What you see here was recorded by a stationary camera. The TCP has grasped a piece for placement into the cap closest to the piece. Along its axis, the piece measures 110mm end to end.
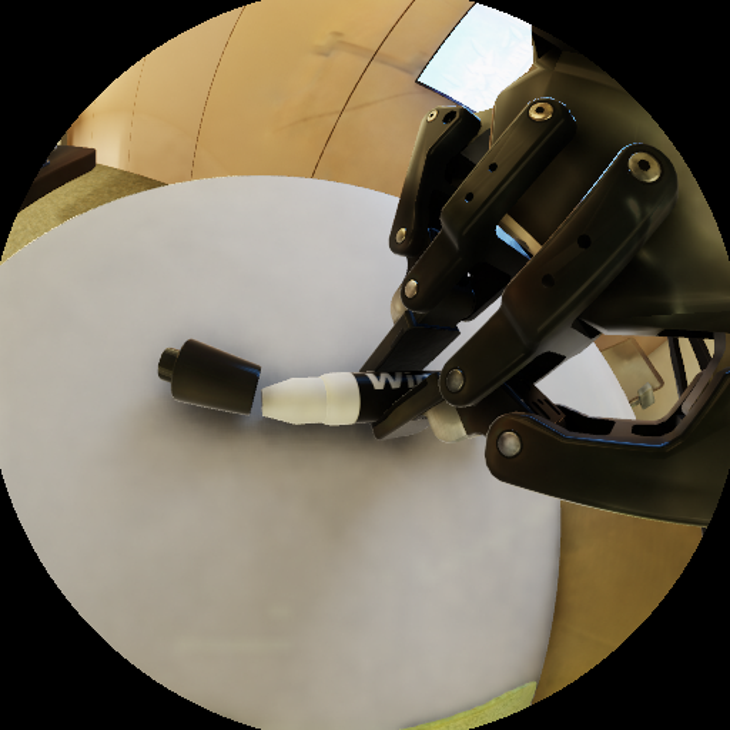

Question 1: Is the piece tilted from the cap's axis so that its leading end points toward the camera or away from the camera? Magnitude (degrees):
Toward, 3°
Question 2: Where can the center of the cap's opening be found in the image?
[254, 390]
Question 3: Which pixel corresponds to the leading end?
[262, 402]
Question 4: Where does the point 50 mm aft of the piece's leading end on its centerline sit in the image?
[402, 394]
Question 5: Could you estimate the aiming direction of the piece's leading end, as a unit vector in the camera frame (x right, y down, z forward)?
[-0.90, 0.00, -0.43]
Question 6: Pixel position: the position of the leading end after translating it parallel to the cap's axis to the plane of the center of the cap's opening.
[252, 399]
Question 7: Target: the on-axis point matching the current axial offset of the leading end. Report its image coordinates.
[264, 393]
